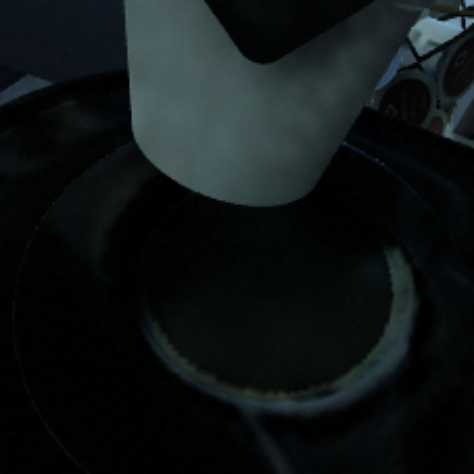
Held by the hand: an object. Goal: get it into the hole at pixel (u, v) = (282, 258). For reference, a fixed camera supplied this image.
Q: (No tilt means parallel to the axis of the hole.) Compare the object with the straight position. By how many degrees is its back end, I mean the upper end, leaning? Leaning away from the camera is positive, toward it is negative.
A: +7°
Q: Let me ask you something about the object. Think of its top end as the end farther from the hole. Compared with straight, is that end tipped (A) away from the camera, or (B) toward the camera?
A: A
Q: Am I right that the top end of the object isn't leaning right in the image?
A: No
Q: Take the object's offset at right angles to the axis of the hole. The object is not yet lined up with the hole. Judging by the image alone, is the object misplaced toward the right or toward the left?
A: Toward the left
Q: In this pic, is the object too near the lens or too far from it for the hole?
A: Too far
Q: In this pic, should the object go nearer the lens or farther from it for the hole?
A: Nearer
